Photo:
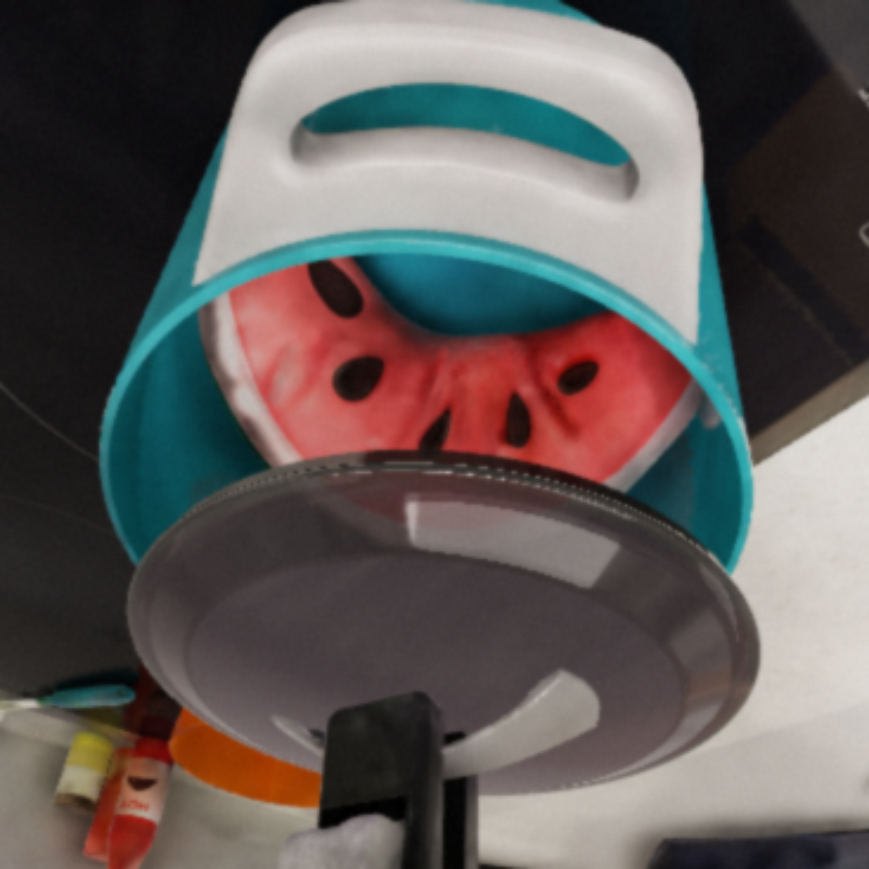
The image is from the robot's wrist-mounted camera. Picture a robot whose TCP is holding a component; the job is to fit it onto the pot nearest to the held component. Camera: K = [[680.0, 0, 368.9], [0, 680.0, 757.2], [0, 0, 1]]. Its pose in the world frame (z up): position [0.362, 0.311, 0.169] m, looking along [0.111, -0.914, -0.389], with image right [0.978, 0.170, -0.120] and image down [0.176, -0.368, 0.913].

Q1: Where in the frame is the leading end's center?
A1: (428, 673)

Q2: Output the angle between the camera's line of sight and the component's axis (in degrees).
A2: 60

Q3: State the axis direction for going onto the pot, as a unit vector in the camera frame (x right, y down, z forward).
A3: [0.12, -0.91, 0.39]

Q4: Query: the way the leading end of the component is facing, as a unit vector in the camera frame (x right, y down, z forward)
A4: [0.13, -0.92, 0.38]

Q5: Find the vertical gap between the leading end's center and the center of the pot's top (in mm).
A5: 14.8

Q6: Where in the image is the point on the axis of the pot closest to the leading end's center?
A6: (395, 608)

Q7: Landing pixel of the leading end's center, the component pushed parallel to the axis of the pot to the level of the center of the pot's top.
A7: (434, 610)

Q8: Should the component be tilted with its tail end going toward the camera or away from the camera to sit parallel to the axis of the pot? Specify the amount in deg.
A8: 1 degree toward

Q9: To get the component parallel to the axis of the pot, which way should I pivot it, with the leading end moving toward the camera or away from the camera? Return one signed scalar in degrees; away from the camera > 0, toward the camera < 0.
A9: 1

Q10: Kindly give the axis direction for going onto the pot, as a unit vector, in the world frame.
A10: [0.00, 0.00, -1.00]

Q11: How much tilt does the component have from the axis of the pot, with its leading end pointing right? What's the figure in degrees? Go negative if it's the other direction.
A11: 1

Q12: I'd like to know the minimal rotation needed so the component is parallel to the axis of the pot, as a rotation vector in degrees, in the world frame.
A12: [-1, 0, 0]

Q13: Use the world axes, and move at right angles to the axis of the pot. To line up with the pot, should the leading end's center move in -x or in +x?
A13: -x

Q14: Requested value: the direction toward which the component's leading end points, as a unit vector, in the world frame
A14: [0.01, 0.02, -1.00]

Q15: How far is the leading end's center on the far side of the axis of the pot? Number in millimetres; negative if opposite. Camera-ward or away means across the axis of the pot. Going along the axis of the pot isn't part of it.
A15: 20.2

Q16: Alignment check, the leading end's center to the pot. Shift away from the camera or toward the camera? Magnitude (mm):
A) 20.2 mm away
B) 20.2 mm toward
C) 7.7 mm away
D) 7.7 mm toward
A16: B

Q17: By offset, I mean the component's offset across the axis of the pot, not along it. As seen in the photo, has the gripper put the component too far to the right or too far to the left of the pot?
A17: It has put it too far to the right.

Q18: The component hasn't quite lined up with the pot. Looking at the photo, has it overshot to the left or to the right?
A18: It has overshot to the right.
